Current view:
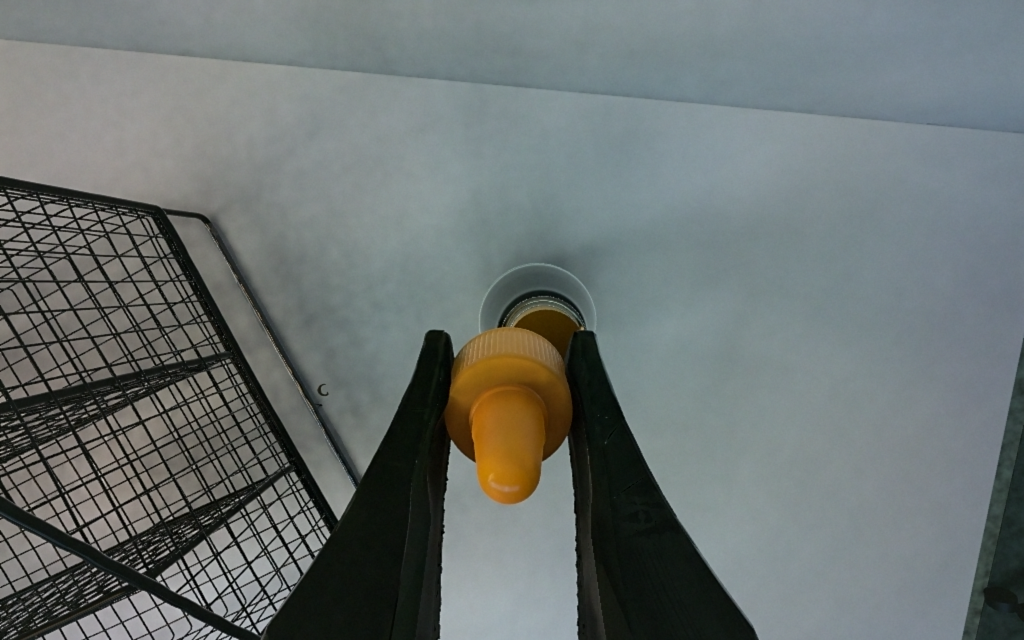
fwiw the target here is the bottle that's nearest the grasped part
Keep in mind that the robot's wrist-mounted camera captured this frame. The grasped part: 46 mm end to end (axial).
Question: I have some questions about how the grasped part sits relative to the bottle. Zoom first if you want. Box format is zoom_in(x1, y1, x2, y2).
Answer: zoom_in(350, 220, 630, 500)
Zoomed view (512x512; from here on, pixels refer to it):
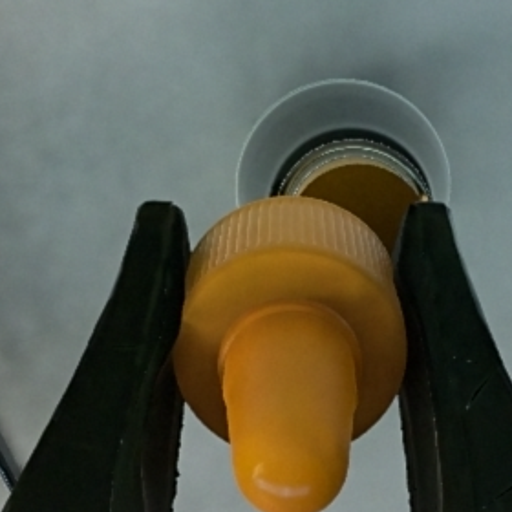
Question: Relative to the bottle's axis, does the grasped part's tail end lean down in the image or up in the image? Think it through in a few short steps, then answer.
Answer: Leading end at x=289, y=297
30 mm back along its center line: x=292, y=405
If it were straight, that would be at x=284, y=362
The difference has a component of 43.7 px down in the image
At about 8.5 px/mm, that's 43.7 / 8.5 = 5.1 mm
Its tail end leans asin(5.1 / 30) = 10° that way, so its leading end points up in the image
Final answer: down
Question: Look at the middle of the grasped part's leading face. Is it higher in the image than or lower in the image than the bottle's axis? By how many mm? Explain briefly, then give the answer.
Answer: Leading end at x=289, y=297, bottle at x=357, y=234
Gap along the axis ≈ 28.5 mm
Pushed straight on, it lands at x=292, y=258
Its miss has a component of 24.3 px down in the image
Scale that way ≈ 5.48 px/mm
Offset = 24.3 / 5.48 = 4.4 mm
Final answer: 4.4 mm lower
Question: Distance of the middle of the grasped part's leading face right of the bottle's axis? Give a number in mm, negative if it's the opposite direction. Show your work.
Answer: Leading end at x=289, y=297, bottle at x=357, y=234
Gap along the axis ≈ 28.5 mm
Pushed straight on, it lands at x=292, y=258
Its miss has a component of 65.0 px left
Scale that way ≈ 5.56 px/mm
Offset = 65.0 / 5.56 = 11.7 mm
Final answer: -11.7
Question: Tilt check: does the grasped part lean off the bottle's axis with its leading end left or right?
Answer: left
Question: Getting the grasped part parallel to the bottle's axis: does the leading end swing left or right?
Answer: right
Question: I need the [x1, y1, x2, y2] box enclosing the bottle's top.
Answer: [287, 163, 428, 303]
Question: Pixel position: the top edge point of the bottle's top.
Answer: x=358, y=162
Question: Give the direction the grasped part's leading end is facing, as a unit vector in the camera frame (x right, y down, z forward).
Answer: [-0.02, -0.28, 0.96]
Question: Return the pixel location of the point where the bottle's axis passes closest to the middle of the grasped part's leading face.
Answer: x=369, y=267
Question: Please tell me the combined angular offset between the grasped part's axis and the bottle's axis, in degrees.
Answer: 10
